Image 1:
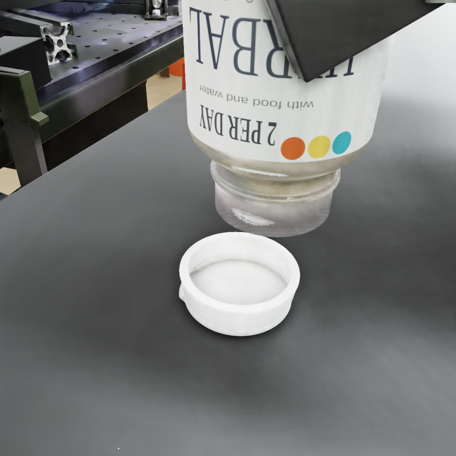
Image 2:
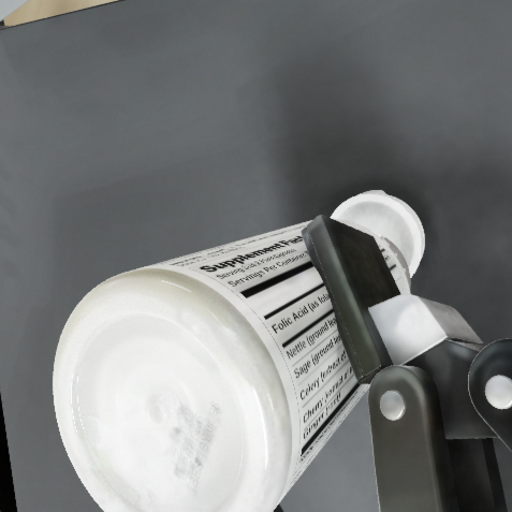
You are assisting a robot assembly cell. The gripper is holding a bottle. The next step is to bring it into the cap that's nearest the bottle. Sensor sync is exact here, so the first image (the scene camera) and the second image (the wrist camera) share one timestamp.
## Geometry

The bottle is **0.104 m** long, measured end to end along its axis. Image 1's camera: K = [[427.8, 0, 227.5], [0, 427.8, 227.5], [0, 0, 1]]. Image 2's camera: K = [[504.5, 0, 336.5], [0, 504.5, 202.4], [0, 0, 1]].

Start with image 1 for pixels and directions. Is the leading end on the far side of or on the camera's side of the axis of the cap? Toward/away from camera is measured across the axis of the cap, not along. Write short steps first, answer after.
Image 1: leading end at [271, 202], cap at [239, 267]
Image 2: leading end at [362, 278], cap at [371, 244]
Let g be the gap along the axis, d the offset away from image 1's camera, and s the offset to the right in image 1
s ≈ 8.4 mm
In image 1 it looks 20.7 mm out along the axis: 0.75 g + 0.66 d - 0.02 s = 20.7
In image 2 it looks 9.1 mm out along the axis: 0.37 g - 0.91 d + 0.21 s = 9.1
Solving: g = 25.7 mm, d = 2.4 mm
=> Far side
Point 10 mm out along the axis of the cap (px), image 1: [241, 244]
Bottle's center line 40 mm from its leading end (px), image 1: [282, 70]
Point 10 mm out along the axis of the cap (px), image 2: [363, 249]
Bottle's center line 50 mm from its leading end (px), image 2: [298, 321]
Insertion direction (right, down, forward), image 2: [0.37, -0.12, 0.92]
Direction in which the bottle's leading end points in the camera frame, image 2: [0.39, -0.09, 0.92]
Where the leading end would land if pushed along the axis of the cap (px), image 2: [383, 262]
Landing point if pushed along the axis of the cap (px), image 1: [264, 265]
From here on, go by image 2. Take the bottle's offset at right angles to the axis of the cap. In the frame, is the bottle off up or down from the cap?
down
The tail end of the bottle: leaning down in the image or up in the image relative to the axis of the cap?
Up
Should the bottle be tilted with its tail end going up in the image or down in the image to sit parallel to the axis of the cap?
Down
